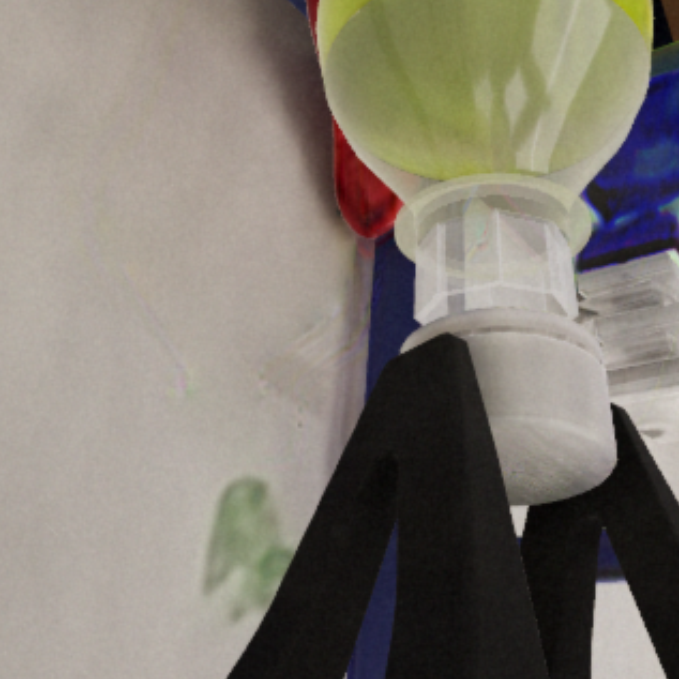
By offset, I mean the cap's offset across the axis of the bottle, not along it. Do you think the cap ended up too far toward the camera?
No
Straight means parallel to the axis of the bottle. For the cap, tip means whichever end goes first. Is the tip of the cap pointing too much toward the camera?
No
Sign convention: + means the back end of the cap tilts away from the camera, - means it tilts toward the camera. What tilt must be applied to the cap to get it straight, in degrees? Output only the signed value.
+9.2
